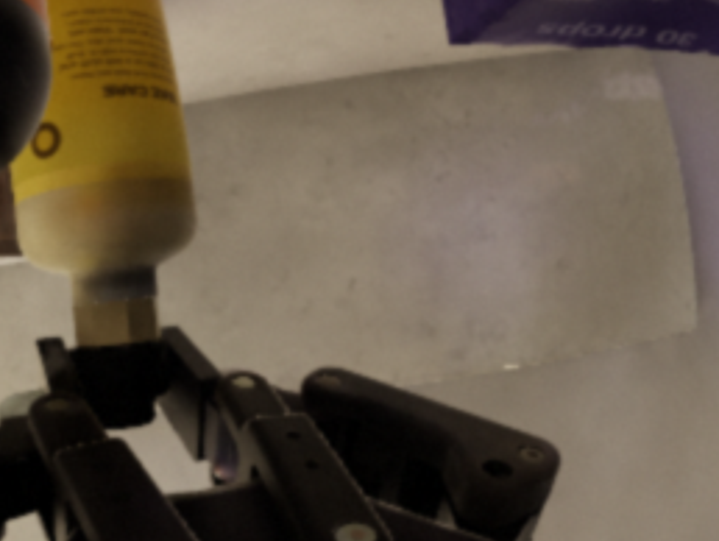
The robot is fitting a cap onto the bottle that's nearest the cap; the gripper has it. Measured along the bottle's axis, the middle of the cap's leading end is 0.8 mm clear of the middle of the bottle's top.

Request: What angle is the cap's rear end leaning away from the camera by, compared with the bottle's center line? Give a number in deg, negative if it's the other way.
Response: -1
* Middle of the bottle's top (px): (119, 341)
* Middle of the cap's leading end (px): (113, 344)
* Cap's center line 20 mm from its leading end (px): (119, 421)
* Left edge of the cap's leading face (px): (60, 349)
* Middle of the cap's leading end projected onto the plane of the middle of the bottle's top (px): (112, 341)
